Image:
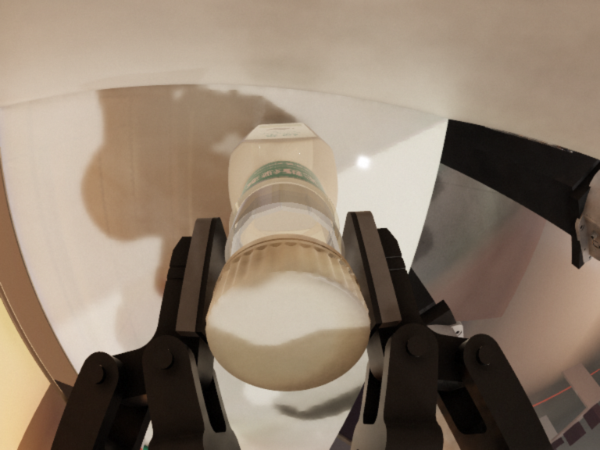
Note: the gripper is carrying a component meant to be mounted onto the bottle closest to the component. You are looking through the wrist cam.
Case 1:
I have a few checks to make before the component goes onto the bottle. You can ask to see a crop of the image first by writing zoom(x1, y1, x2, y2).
zoom(190, 160, 400, 370)
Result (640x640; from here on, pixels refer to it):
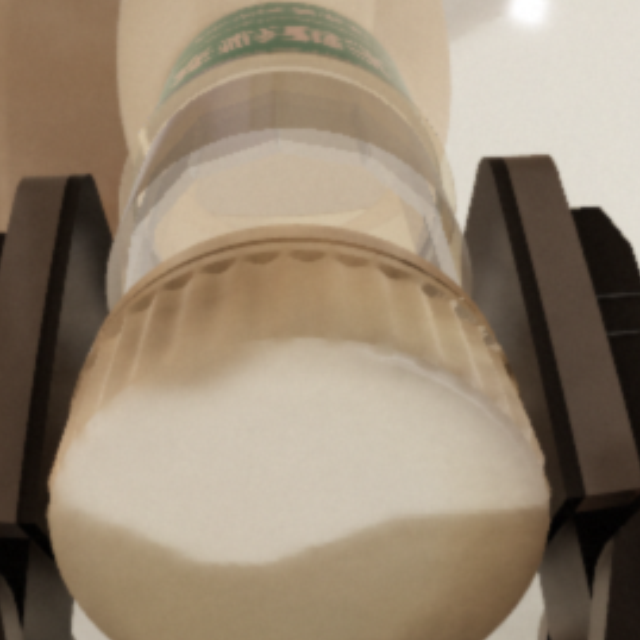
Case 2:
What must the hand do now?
Tilt the component's rear end 5° to the far side, pivoting on its leading end. Shift the component 5.9 mm to the near side. Then push it straight on.
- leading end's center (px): (297, 423)
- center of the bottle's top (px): (290, 298)
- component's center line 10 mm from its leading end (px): (299, 487)
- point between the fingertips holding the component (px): (290, 258)
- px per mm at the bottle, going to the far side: 8.2
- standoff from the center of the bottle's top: 13.4 mm
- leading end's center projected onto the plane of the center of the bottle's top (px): (293, 345)
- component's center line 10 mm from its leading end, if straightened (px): (300, 495)
